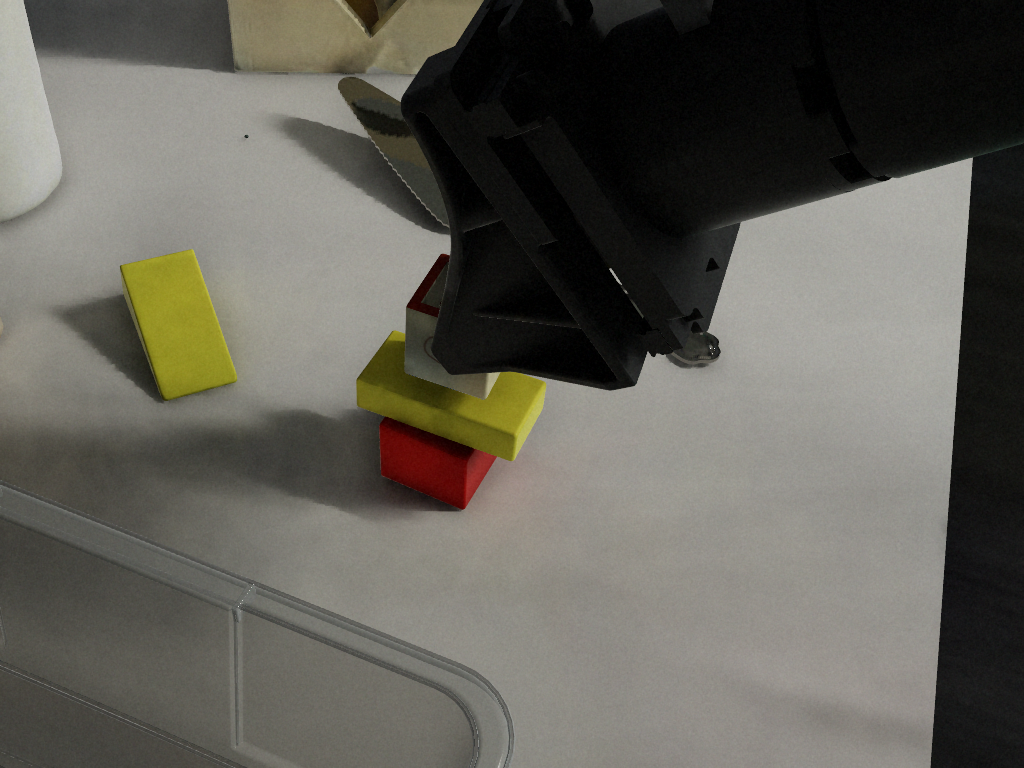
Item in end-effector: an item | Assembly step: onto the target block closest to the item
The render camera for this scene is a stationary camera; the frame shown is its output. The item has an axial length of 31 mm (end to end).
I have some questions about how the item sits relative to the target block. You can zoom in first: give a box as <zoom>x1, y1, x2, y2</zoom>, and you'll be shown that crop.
<zoom>210, 140, 620, 550</zoom>
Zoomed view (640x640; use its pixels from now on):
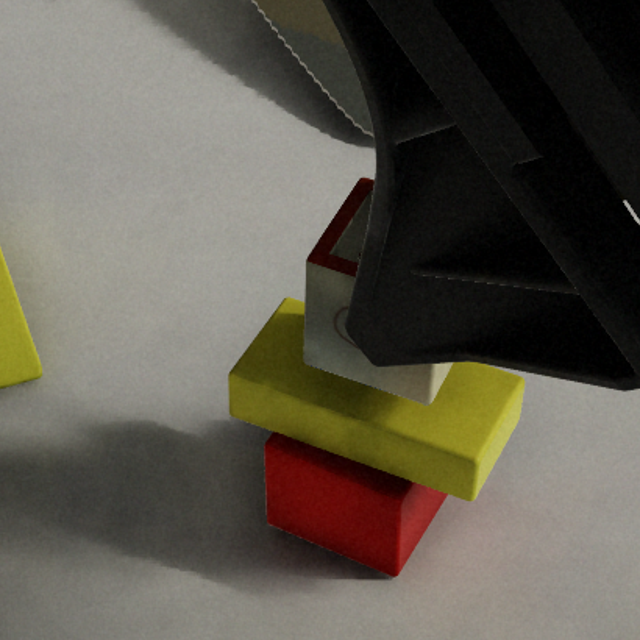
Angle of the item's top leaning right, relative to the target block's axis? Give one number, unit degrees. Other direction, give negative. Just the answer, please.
+1.2
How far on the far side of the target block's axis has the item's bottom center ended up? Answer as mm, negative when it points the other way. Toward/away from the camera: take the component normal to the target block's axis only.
+1.2
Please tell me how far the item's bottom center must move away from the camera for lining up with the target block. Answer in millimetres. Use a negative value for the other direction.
-1.2
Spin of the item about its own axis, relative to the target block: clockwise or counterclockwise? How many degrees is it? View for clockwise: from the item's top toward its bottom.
Counterclockwise, 2.0°
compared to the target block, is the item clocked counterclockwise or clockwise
counterclockwise
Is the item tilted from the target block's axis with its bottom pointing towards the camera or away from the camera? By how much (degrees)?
Towards, 0.3°
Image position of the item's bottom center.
[391, 341]
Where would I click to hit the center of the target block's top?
[378, 374]
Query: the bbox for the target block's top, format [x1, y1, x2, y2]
[227, 291, 527, 463]
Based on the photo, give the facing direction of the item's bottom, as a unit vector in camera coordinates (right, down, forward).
[-0.10, 0.69, 0.72]
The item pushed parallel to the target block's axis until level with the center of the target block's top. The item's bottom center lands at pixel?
[389, 371]
